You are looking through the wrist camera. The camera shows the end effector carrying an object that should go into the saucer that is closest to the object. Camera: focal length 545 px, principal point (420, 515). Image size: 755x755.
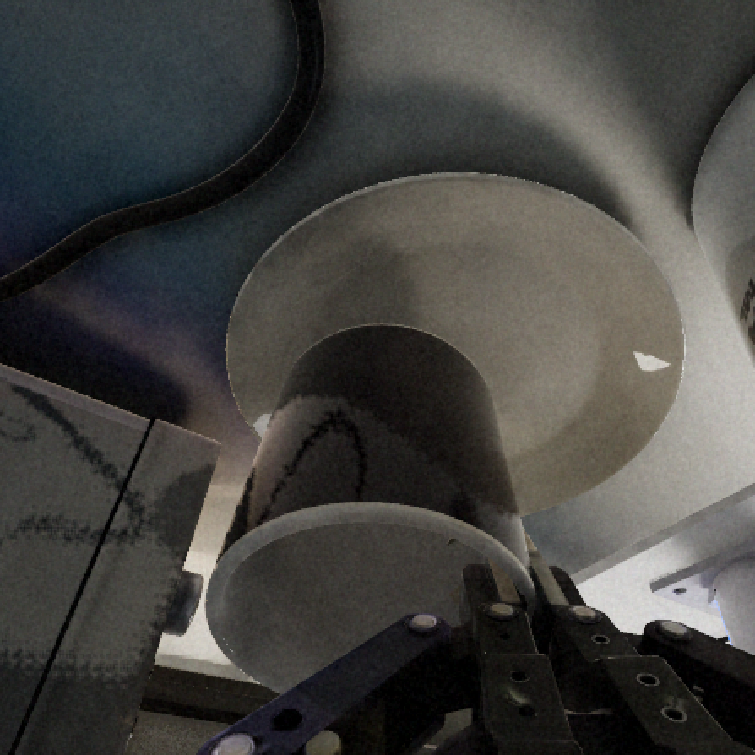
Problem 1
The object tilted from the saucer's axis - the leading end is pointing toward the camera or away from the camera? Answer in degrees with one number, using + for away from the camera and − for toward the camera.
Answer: 14

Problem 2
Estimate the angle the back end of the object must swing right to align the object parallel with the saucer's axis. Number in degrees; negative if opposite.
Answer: -2

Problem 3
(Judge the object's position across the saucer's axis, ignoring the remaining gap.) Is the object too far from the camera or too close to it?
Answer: Too close to the camera, by 7.6 mm.

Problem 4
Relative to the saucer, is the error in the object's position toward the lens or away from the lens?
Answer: Toward the lens

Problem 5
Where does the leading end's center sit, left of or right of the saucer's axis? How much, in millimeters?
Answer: Left, 25.7 mm

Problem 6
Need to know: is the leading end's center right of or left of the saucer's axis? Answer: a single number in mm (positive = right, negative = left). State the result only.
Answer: -25.7

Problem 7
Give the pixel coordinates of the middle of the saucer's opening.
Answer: (450, 407)

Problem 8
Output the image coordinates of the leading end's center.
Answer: (388, 424)

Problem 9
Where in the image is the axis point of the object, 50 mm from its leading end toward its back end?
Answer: (382, 506)

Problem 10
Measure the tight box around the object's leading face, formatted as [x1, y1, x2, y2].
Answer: [280, 322, 494, 503]

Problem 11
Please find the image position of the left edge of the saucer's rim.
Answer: (238, 395)

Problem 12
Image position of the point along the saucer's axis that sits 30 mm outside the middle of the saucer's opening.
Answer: (449, 461)

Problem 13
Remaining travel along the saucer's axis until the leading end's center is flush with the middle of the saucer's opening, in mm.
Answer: 19.0 mm

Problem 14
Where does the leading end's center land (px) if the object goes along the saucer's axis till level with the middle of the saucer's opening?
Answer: (391, 391)
